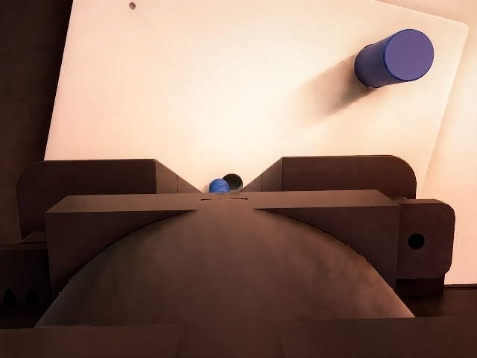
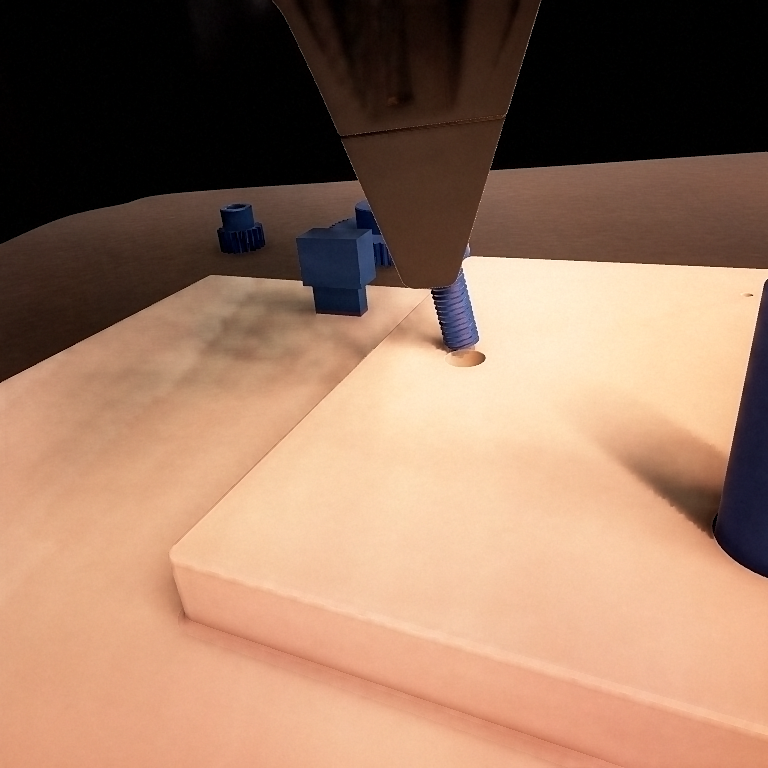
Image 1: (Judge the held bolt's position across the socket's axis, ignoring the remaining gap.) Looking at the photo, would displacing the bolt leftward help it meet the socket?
No
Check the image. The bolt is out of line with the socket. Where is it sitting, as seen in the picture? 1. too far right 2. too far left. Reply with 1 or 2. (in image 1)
2
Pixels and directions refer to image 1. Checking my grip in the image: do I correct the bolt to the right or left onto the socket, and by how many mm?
Right, 4.9 mm
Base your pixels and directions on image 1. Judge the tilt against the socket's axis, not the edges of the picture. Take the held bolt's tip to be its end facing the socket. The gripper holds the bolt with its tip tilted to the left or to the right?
The tip is tilted to the left.
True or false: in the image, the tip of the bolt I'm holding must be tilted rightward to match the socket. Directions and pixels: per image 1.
True
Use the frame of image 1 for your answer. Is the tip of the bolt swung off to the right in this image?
No.
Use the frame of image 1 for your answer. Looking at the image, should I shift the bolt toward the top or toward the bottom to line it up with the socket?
Shift it toward the top of the image.
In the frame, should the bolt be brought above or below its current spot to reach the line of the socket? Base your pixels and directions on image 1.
Above
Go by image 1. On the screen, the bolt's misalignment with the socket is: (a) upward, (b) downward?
(b) downward
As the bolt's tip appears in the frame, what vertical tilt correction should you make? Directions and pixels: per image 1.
Tip tilted down
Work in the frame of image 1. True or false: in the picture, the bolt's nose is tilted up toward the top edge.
True
